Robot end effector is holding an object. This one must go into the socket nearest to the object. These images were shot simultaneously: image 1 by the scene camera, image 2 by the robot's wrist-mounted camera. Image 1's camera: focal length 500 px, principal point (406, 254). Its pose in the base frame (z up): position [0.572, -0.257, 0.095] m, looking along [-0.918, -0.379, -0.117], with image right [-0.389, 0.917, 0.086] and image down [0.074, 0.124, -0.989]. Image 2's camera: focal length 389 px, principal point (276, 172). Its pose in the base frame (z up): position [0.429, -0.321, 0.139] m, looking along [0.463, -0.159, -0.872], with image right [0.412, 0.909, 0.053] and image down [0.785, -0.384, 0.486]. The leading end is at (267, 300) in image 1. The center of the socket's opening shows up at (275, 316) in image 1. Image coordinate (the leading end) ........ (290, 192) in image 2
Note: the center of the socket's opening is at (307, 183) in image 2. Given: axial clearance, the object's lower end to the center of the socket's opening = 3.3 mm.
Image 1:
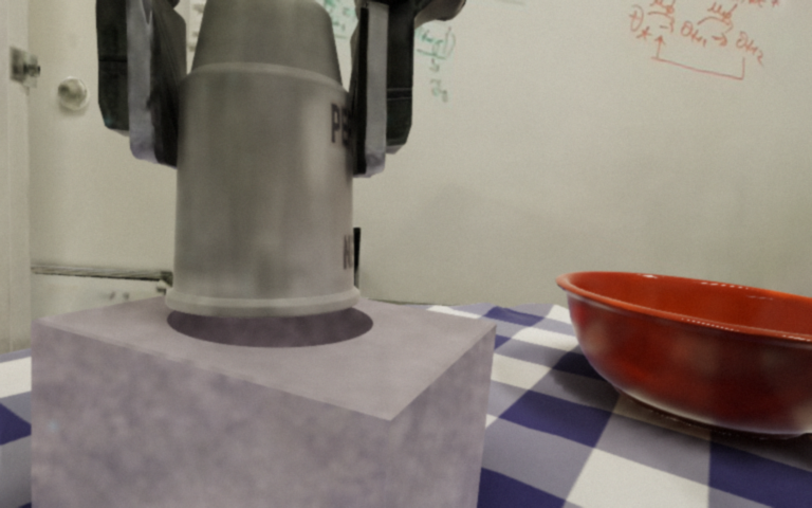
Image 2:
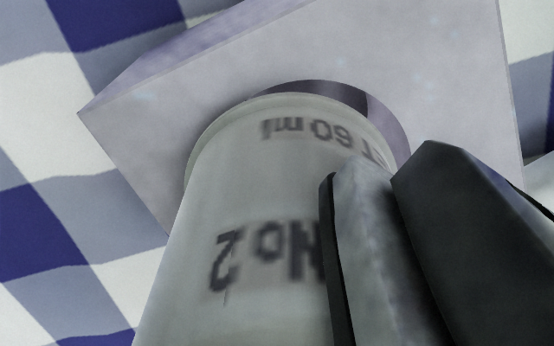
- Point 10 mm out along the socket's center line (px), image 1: (277, 276)
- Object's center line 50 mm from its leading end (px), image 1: (269, 94)
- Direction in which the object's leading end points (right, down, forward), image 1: [-0.03, 1.00, 0.07]
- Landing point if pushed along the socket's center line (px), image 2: (289, 184)
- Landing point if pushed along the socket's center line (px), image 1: (266, 313)
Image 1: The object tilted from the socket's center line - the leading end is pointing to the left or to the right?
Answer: Right
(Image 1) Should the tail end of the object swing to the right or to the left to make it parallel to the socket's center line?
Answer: Right
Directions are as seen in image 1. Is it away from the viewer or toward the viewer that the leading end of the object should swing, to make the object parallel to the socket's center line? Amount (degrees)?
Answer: Away, 3.4°
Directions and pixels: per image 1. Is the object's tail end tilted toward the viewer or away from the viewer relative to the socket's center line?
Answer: Away
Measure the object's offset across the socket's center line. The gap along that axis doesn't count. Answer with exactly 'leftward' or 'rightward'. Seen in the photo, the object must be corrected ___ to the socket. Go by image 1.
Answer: rightward
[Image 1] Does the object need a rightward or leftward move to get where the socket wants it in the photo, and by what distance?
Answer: Rightward, 2.1 mm
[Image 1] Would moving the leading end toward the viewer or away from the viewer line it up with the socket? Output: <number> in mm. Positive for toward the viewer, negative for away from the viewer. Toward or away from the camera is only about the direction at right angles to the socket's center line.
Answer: 3.5
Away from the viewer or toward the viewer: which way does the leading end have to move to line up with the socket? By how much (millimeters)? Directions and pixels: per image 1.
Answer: Toward, 3.5 mm
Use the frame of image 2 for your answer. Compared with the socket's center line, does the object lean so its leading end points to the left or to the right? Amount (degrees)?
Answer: Right, 4.2°
